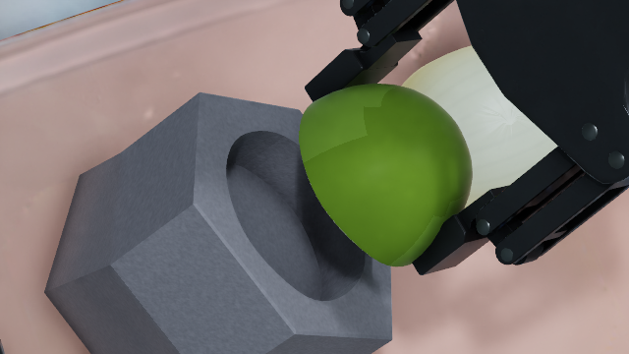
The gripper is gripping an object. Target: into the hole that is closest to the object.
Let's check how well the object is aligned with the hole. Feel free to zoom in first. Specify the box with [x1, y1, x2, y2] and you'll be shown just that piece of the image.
[170, 4, 520, 354]
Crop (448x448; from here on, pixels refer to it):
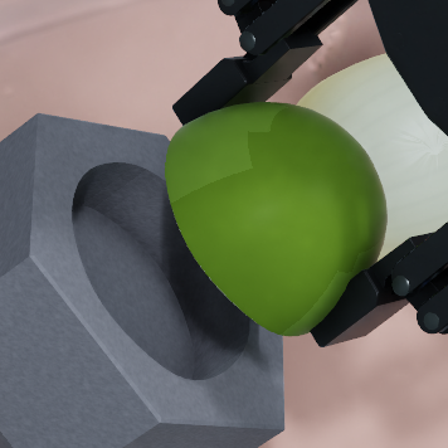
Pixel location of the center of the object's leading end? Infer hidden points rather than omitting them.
[255, 228]
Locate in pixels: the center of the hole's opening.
[164, 270]
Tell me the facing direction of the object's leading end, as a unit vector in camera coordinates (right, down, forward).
[-0.69, 0.50, 0.52]
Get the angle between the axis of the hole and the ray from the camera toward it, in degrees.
59°
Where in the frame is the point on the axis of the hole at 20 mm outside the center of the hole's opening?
[229, 224]
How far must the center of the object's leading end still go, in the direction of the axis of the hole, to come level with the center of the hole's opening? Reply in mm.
24 mm
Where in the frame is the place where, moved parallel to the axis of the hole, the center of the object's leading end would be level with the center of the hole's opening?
[175, 284]
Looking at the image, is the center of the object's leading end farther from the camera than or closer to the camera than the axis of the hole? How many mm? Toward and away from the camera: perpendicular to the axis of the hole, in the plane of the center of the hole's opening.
Farther, 1 mm
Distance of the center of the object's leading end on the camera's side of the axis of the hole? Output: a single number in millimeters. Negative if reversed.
-1
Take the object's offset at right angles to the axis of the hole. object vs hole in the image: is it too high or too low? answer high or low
low
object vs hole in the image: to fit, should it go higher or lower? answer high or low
high
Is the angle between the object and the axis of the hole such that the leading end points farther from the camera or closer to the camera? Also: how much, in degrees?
Farther, 1°
